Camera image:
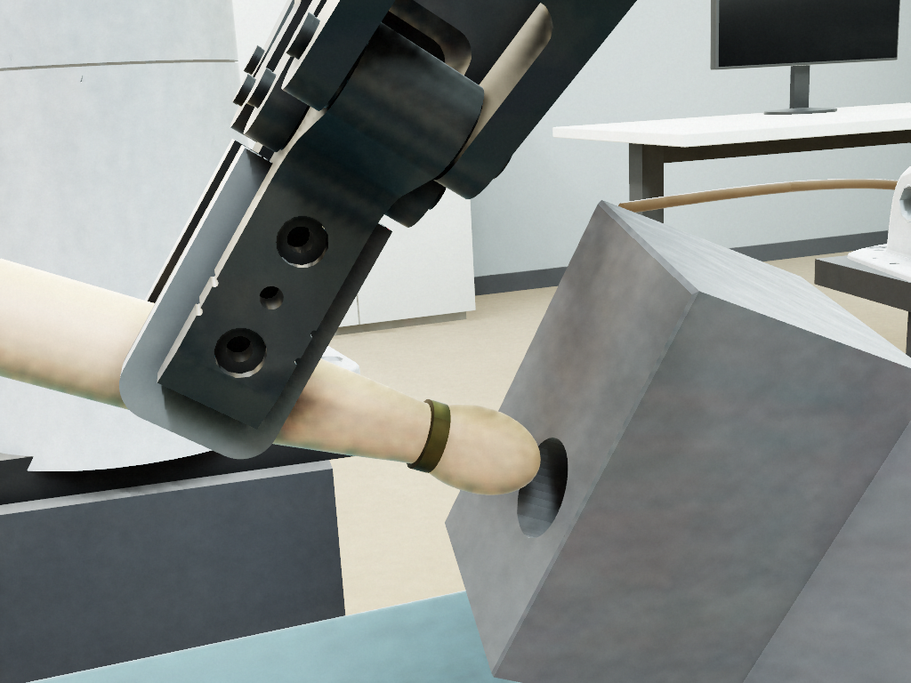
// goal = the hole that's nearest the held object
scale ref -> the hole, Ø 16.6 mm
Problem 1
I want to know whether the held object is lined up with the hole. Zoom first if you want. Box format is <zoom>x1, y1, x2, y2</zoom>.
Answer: <zoom>230, 273, 640, 683</zoom>
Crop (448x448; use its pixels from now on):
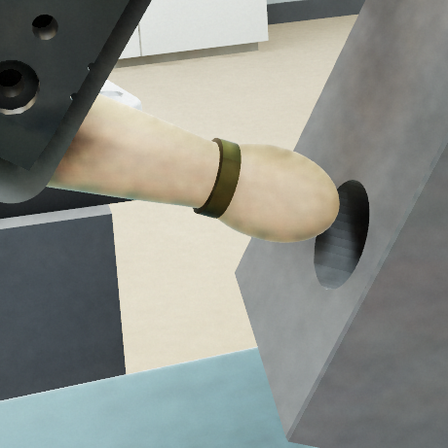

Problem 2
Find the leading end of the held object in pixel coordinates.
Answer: (334, 210)

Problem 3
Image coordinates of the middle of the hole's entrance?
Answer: (340, 234)

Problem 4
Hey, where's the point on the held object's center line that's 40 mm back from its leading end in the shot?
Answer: (78, 139)

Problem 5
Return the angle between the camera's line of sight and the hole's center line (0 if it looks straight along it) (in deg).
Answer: 64°

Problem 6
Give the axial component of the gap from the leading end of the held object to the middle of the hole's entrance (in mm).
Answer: 1.4 mm

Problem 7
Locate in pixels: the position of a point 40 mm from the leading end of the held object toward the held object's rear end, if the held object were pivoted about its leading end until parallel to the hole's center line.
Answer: (79, 139)

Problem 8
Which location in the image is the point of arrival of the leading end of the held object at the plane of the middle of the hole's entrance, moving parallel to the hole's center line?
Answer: (343, 213)

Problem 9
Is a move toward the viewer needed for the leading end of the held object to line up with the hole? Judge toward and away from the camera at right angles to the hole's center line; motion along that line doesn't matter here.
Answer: yes

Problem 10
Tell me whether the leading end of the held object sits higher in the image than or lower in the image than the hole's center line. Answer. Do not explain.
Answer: higher

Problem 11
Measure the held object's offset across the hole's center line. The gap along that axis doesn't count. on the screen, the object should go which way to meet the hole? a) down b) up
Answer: a
